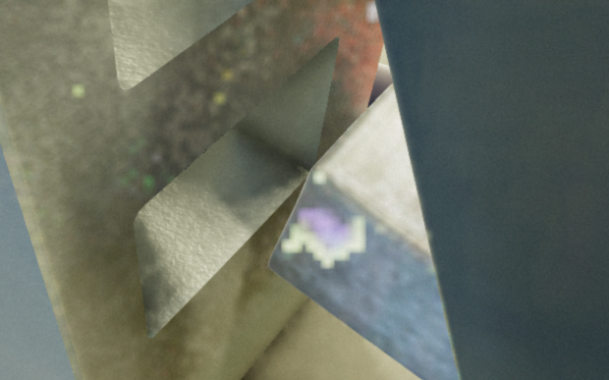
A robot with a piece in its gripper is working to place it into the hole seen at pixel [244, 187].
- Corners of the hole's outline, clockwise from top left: (132, 215), (341, 30), (314, 170), (147, 344)
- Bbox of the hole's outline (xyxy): [132, 30, 341, 344]
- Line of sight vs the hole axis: 68°
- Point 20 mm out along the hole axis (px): (347, 246)
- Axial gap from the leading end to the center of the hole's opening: 5 mm
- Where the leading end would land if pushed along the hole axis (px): (325, 137)
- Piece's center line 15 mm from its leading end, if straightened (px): (416, 184)

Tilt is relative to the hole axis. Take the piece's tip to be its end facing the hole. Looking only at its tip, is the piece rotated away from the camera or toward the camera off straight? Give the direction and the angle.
Toward the camera, 7°

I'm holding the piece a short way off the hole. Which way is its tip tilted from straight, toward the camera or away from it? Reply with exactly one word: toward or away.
toward

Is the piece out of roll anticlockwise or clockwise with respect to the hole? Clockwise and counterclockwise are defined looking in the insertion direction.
Clockwise

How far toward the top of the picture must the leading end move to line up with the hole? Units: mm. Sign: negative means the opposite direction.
-15

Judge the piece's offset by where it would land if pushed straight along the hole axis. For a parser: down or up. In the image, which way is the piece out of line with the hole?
up

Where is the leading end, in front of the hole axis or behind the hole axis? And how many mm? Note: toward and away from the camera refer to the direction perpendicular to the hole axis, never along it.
Behind, 26 mm

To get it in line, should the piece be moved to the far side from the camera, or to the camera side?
To the camera side, 26 mm.

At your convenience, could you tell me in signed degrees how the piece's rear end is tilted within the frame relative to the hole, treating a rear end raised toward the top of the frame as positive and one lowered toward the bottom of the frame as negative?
-6°

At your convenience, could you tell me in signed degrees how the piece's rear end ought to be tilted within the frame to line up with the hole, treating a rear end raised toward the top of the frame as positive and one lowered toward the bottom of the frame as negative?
+6°
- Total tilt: 9°
